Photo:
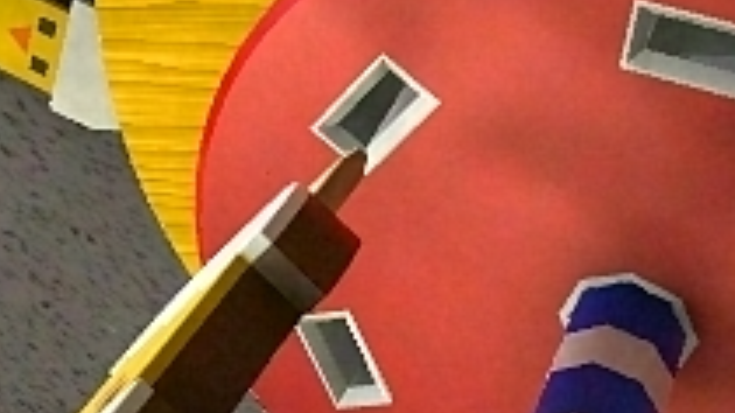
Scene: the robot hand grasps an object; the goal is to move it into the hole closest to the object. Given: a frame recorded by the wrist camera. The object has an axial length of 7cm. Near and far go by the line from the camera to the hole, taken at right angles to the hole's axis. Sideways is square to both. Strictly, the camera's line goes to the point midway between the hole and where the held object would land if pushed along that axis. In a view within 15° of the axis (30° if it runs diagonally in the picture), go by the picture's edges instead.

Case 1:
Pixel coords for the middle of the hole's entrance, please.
(374, 115)
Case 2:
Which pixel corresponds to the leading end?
(343, 170)
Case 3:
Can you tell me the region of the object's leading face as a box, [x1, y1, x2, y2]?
[315, 144, 371, 196]
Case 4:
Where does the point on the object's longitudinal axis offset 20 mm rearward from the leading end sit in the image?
(260, 275)
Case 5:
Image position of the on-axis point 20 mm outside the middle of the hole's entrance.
(307, 221)
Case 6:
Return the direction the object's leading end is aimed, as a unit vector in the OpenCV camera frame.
[0.42, -0.46, 0.78]
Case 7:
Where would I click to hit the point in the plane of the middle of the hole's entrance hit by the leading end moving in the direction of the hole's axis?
(377, 116)
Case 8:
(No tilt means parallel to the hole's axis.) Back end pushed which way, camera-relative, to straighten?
Away from the camera.
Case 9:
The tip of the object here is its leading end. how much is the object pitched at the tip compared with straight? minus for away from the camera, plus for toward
-2°
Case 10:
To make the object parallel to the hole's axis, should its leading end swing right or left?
Left
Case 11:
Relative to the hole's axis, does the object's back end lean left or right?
Left
